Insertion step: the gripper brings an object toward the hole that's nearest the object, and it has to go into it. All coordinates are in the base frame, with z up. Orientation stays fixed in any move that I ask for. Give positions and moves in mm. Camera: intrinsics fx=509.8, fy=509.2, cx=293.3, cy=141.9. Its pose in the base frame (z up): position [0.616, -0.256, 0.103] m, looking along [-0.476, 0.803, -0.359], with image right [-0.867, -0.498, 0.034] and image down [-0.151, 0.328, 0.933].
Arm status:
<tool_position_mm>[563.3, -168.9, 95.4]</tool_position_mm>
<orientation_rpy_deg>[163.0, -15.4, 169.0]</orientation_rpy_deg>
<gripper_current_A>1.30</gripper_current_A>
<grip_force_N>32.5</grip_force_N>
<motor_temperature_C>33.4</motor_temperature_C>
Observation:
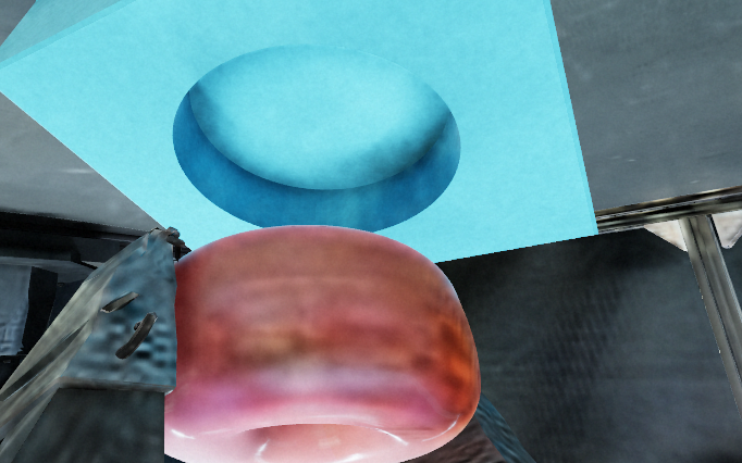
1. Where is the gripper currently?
[563.3, -168.9, 95.4]
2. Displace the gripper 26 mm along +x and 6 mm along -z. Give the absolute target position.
[589.3, -168.9, 89.4]
